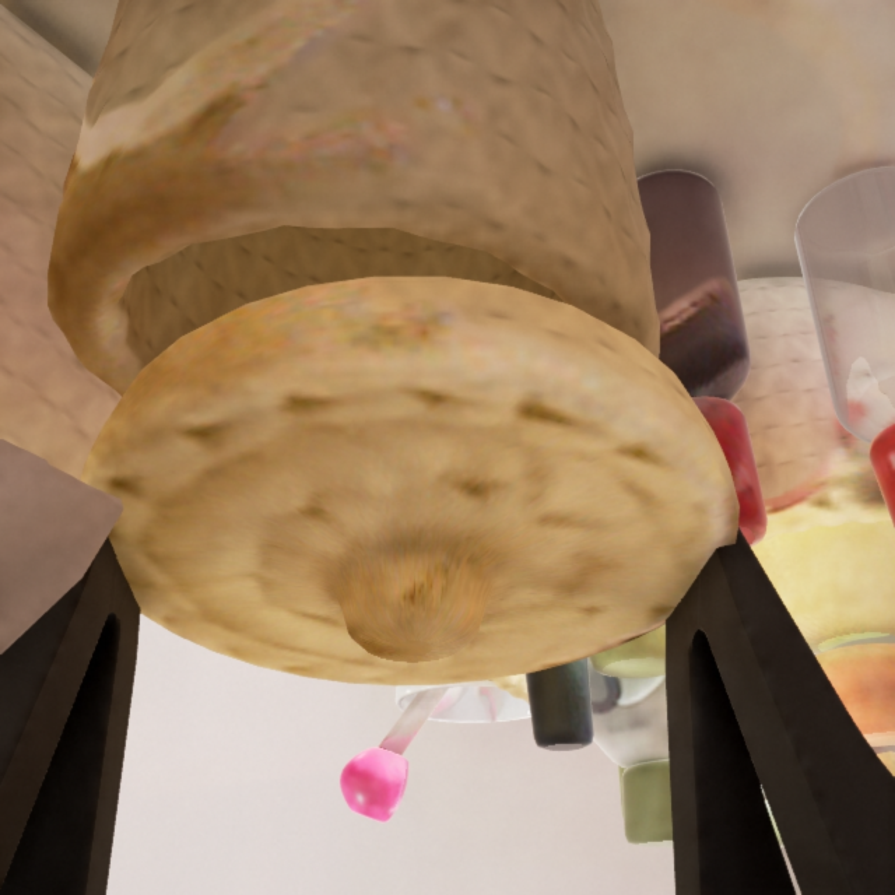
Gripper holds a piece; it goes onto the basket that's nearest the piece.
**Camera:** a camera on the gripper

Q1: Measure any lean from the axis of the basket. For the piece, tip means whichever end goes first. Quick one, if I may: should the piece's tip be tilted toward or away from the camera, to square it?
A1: Toward
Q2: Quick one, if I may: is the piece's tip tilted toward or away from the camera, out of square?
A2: Away
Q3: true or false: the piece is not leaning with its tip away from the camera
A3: false
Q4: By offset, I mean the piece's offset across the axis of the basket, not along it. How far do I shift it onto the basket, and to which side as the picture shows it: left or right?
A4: 6 mm to the left
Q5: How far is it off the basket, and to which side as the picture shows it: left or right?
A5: 6 mm to the right
